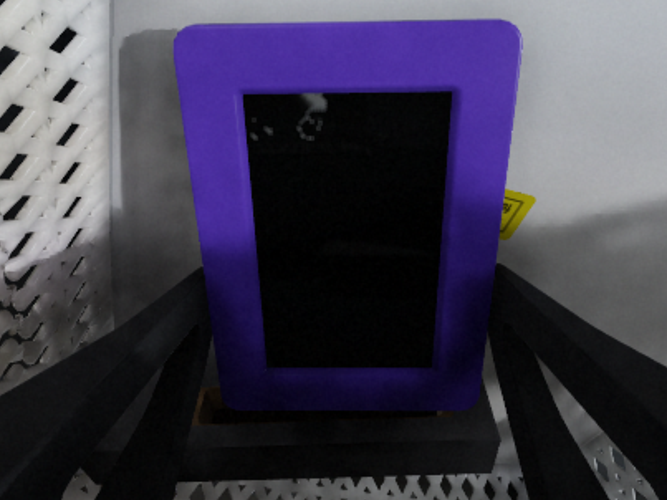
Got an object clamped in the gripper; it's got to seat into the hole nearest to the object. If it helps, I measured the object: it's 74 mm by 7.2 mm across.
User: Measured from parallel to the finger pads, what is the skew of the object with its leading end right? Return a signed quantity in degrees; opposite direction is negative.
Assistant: 1
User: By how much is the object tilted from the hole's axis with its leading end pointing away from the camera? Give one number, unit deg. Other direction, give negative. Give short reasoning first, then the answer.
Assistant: If it were straight, the object would be seen about 28° from end-on
It's seen about 42° from end-on
Its rear end leans 42 - 28 = 14° away from the camera, so its leading end points toward the camera
So: -14
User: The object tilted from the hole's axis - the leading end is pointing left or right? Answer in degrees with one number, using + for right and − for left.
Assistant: -5
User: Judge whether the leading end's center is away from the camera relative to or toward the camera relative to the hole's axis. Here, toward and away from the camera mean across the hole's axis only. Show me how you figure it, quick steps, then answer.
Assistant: Leading end at (349, 402), hole at (319, 401)
Gap along the axis ≈ 12.4 mm
Pushed straight in, it lands at (351, 423)
Its miss has a component of 28.3 px toward the camera
Scale that way ≈ 3.19 px/mm
Offset = 28.3 / 3.19 = 8.9 mm
So: Toward
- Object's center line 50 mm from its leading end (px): (348, 253)
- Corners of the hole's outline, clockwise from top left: (205, 388), (436, 379), (444, 415), (196, 424)
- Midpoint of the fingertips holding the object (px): (348, 283)
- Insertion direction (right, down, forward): [0.08, 0.83, 0.55]
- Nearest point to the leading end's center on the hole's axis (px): (315, 380)
